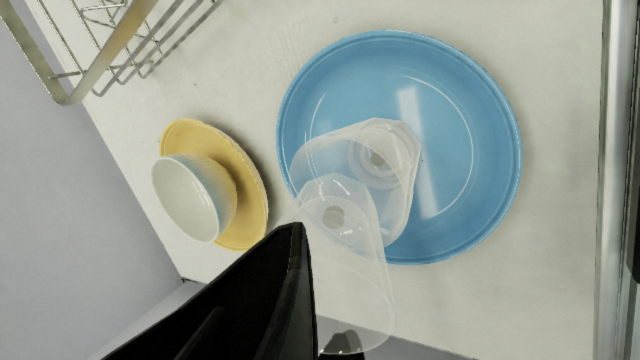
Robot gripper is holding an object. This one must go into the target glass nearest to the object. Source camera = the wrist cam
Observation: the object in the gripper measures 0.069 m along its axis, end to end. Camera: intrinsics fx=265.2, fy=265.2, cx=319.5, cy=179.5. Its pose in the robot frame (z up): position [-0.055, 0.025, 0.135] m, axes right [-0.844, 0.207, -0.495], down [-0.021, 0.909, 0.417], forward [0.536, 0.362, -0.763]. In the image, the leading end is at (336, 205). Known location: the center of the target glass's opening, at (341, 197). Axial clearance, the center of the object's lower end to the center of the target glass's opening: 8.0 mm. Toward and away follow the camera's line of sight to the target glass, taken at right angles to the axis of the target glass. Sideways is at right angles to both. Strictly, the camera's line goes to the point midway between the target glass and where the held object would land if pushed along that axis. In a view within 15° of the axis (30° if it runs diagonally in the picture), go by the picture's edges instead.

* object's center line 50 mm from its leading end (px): (321, 272)
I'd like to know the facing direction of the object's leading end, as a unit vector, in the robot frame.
[0.30, -0.13, -0.95]
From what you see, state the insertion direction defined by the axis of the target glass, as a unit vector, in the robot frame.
[0.00, 0.00, -1.00]
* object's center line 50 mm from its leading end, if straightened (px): (287, 258)
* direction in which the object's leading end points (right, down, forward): [0.19, -0.52, 0.84]
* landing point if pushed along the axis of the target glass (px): (342, 199)
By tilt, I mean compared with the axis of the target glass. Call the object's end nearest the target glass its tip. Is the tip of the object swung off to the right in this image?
No.
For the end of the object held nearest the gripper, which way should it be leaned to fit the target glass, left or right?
left
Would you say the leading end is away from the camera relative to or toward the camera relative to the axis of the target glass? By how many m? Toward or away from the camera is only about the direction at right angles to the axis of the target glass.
away, 0.001 m
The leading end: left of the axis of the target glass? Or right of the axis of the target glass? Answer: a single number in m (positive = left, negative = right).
-0.001
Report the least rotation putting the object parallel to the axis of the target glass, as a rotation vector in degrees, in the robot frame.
[7, 18, 0]
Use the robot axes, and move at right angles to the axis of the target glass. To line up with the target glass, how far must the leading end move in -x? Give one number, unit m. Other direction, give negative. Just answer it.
0.000
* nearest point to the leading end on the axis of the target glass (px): (336, 203)
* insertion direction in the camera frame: [0.49, -0.42, 0.76]
